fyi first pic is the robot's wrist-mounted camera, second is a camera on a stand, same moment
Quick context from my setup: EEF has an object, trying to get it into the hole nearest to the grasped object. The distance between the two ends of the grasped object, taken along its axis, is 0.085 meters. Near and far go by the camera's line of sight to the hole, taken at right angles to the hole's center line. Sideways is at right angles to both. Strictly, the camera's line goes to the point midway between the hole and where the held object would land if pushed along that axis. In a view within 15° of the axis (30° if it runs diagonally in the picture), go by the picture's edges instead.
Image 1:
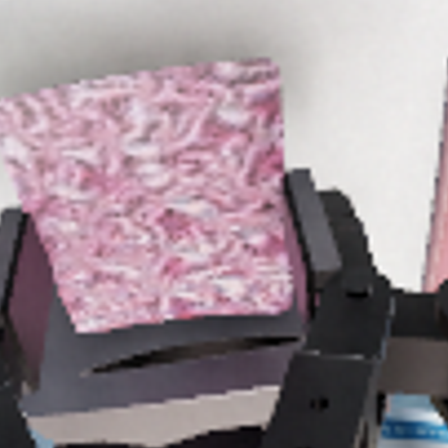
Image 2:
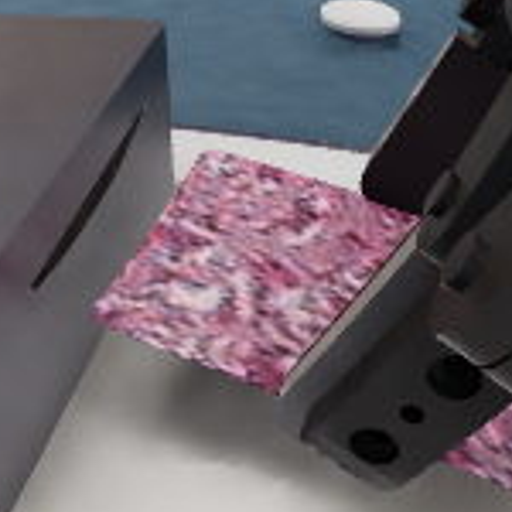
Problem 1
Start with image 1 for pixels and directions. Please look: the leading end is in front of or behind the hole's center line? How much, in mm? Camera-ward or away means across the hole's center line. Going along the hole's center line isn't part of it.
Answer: 4.6 mm behind
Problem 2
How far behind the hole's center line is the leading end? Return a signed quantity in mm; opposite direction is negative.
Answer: +4.6
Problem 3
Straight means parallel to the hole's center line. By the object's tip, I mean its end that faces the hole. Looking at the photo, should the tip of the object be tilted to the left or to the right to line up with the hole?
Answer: To the right.
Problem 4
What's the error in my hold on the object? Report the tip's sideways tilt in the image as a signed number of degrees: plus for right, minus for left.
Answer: -8°
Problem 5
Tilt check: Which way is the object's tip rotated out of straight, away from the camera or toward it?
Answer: The tip is rotated 5° toward the camera.
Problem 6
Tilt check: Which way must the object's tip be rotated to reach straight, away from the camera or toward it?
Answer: The tip must be rotated 5° away from the camera.
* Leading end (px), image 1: (184, 320)
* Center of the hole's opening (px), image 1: (192, 351)
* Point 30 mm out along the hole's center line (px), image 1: (167, 308)
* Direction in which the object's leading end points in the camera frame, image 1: [0.11, 0.71, 0.70]
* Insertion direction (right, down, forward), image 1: [0.20, 0.59, 0.78]
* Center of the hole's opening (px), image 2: (97, 193)
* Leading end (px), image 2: (152, 225)
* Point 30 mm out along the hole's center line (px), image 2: (267, 217)
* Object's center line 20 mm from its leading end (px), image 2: (260, 261)
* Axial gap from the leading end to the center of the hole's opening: 9.9 mm
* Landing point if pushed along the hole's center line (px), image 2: (99, 217)
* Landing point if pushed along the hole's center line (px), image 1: (191, 334)
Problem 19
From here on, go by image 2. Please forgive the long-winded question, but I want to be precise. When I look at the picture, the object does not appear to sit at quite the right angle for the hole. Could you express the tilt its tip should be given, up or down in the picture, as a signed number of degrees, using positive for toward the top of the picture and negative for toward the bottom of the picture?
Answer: -10°
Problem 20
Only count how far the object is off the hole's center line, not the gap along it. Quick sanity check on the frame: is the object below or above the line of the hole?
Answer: Below
